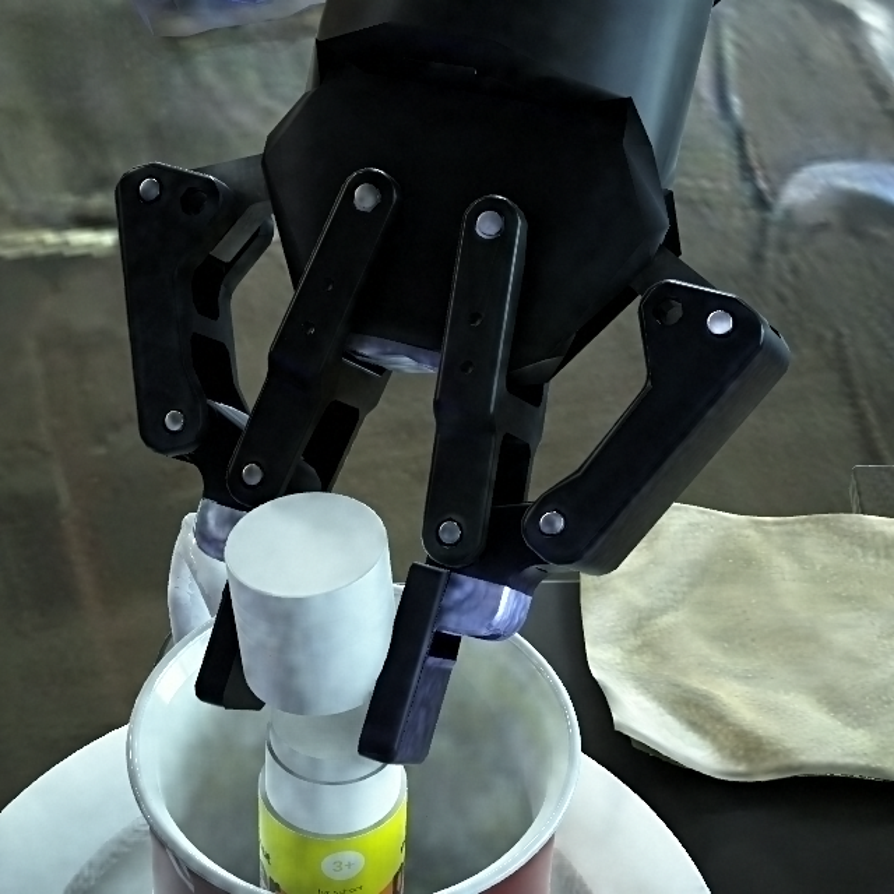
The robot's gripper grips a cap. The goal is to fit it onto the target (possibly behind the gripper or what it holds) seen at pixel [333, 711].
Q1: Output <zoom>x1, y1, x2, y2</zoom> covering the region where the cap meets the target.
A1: <zoom>130, 480, 510, 860</zoom>
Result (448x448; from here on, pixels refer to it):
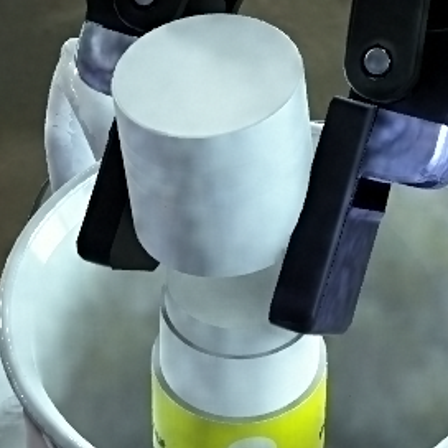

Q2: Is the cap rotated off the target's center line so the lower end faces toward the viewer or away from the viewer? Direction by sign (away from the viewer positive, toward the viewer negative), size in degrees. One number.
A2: -1

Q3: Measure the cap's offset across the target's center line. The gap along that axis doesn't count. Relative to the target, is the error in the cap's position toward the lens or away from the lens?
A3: Away from the lens

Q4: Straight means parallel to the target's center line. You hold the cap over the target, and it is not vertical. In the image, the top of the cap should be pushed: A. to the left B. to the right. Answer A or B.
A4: B

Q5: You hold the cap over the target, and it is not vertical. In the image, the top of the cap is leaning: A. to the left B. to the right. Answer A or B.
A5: A
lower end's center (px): [226, 211]
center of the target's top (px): [240, 272]
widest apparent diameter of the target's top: 149 px
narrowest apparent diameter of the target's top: 107 px
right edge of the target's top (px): [315, 272]
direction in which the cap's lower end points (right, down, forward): [0.07, 0.79, 0.61]
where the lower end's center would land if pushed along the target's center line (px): [226, 263]
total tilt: 6°
